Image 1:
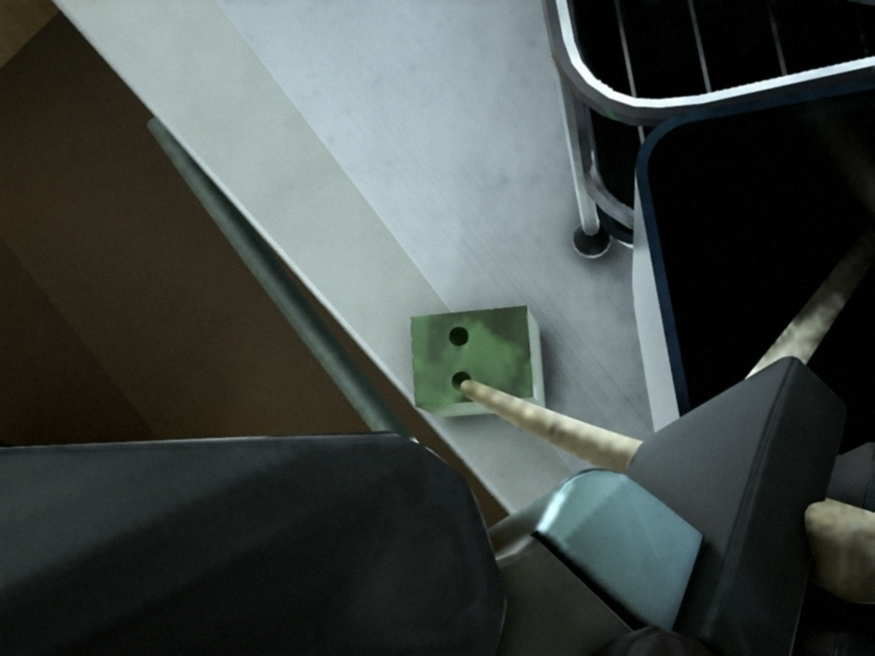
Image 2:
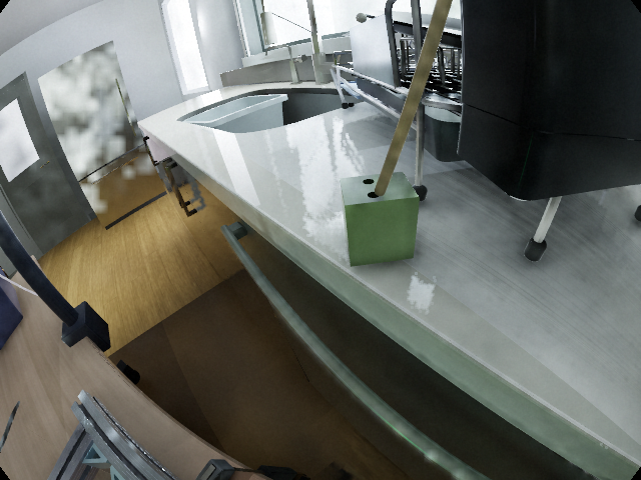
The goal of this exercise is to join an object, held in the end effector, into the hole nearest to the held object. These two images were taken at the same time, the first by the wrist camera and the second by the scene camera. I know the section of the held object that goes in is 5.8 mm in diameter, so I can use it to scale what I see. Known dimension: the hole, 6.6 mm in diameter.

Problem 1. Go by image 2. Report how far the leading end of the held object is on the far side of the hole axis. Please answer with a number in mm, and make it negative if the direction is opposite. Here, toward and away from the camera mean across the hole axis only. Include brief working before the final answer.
Image 2: leading end at (378,193), hole at (373,194)
Image 1: leading end at (468,388), hole at (461,381)
Let g be the gap along the axis, d the offset away from image 2's camera, and s the offset to the right in image 2
s ≈ 2.8 mm
In image 2 it looks 0.5 mm out along the axis: 0.86 g + 0.52 d - 0.01 s = 0.5
In image 1 it looks 0.7 mm across the axis (down is positive): -0.89 d - 0.46 s = 0.7
Solving: g = 2.0 mm, d = -2.2 mm
=> -2.2
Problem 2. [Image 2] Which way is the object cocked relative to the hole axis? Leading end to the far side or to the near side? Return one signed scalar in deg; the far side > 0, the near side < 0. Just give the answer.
+8
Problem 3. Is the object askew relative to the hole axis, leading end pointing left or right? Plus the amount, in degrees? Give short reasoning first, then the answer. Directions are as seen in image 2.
Leading end at (378,193)
50 mm back along its center line: (411,105)
If it were straight, that would be at (374,97)
The difference has a component of 35.6 px right
At about 2.33 px/mm, that's 35.6 / 2.33 = 15.3 mm
Its tail end leans asin(15.3 / 50) = 18° that way, so its leading end points left
=> 18° left
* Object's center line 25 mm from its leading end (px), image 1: (478,392)
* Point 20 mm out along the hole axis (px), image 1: (450,373)
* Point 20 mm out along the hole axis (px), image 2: (372,160)
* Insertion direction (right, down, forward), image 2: [0.14, 0.76, 0.63]
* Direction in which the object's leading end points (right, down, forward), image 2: [-0.15, 0.64, 0.76]
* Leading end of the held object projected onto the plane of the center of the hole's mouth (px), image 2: (378,196)
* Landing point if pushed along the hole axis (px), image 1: (469,388)
